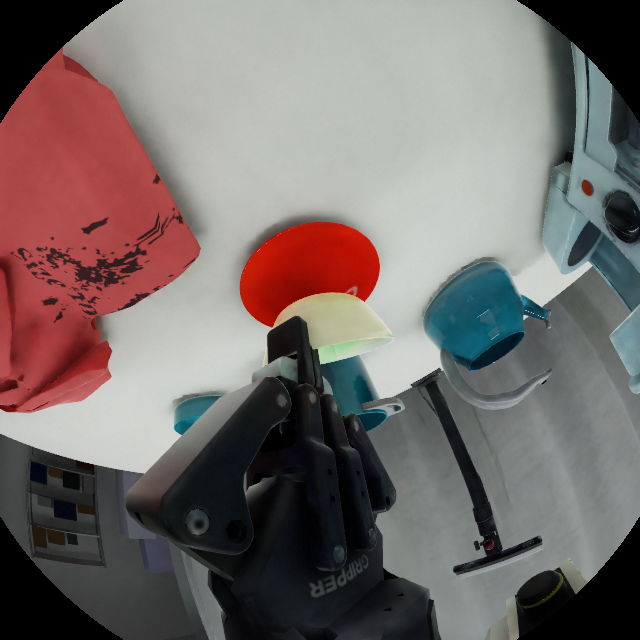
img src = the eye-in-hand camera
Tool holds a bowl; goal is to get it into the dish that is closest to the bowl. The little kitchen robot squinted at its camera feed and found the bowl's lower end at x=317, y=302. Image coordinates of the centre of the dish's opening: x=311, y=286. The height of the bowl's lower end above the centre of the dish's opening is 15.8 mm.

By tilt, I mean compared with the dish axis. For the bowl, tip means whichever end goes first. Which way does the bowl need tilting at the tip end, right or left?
Left
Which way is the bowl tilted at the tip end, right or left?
Right
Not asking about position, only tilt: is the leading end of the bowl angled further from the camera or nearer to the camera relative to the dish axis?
nearer
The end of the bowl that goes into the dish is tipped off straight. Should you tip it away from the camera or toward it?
away
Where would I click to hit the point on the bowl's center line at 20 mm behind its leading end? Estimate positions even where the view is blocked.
x=323, y=331
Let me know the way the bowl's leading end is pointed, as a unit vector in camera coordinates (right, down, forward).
[-0.21, -0.94, 0.26]
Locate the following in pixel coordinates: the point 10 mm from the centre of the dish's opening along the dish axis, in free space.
x=314, y=296
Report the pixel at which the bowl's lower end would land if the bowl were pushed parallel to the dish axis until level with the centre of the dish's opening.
x=311, y=285
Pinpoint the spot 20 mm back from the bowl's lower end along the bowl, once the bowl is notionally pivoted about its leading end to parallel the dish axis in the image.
x=325, y=326
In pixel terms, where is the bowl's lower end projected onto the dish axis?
x=316, y=302
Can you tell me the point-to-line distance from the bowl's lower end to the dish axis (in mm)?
0
